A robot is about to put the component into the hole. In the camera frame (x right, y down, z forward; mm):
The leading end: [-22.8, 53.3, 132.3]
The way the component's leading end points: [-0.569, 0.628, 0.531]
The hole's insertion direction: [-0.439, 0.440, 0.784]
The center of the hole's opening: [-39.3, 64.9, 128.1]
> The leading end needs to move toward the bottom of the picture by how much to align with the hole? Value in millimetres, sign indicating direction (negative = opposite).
12.1
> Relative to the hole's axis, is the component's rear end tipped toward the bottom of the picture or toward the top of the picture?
Up
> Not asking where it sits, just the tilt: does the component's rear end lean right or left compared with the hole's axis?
Right
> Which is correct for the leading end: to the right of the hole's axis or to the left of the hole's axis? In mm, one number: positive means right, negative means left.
13.9
